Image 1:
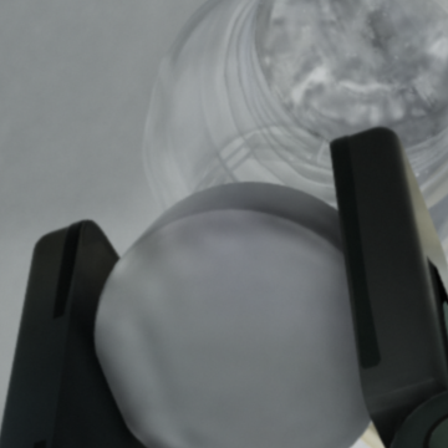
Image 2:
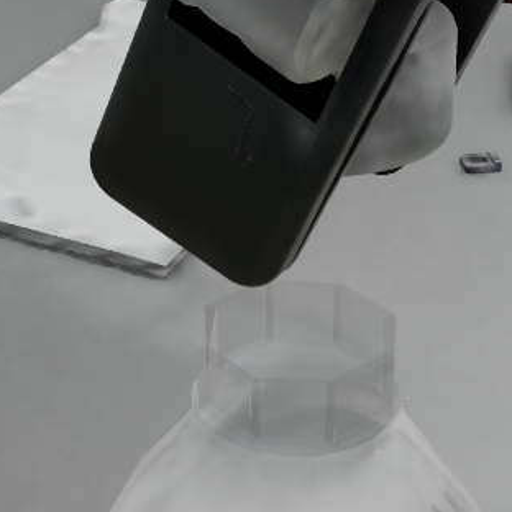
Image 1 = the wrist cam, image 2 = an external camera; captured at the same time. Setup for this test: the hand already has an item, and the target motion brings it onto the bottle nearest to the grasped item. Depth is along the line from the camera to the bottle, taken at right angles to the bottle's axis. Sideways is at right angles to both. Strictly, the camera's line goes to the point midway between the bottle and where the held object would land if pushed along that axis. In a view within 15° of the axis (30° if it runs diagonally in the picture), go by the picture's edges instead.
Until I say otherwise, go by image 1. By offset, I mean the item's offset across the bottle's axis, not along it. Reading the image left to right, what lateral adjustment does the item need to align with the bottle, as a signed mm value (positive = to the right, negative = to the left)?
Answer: -2 mm

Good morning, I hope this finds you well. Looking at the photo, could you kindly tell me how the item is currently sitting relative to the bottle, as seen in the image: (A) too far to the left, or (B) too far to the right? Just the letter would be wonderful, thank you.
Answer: B

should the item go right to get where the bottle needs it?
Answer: no

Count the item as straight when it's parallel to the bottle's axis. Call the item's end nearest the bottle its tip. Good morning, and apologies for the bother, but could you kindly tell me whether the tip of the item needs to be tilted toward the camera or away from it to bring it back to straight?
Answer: Toward
